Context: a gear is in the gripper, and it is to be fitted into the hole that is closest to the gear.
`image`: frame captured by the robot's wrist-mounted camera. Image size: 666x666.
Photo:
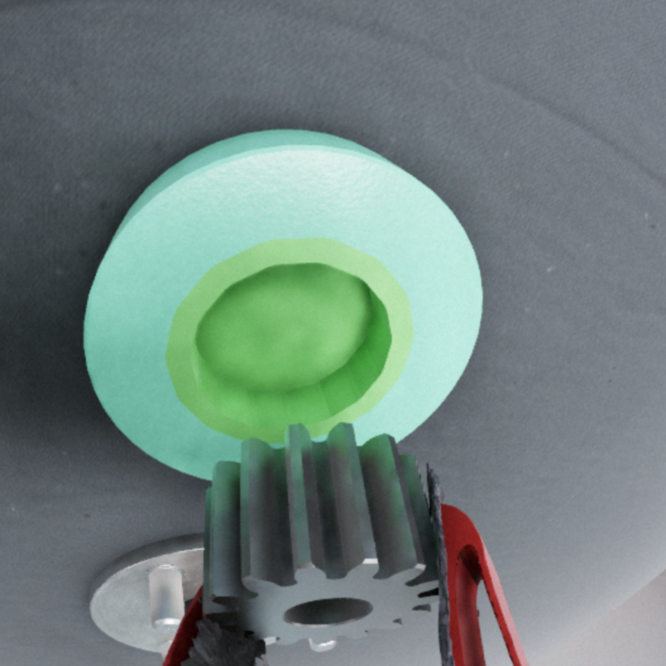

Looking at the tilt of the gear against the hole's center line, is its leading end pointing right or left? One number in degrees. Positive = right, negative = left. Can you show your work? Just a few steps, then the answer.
Leading end at (314,492)
20 mm back along its center line: (324,586)
If it were straight, that would be at (338,581)
The difference has a component of 14.9 px left
At about 5.67 px/mm, that's 14.9 / 5.67 = 2.6 mm
Its rear end leans asin(2.6 / 20) = 7° that way, so its leading end points right
So: 7
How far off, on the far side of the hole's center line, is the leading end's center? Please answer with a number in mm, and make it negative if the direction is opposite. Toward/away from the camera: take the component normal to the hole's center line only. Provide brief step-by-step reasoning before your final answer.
Leading end at (314,492), hole at (294,355)
Gap along the axis ≈ 29.7 mm
Pushed straight in, it lands at (288,395)
Its miss has a component of 37.0 px away from the camera
Scale that way ≈ 3.29 px/mm
Offset = 37.0 / 3.29 = 11.2 mm
So: 11.2
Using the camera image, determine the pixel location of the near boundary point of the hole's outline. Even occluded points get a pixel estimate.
(271,265)
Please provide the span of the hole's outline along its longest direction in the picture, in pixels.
203
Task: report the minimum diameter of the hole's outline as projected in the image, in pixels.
161
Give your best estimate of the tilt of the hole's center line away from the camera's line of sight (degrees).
37
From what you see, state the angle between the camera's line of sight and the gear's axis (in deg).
57
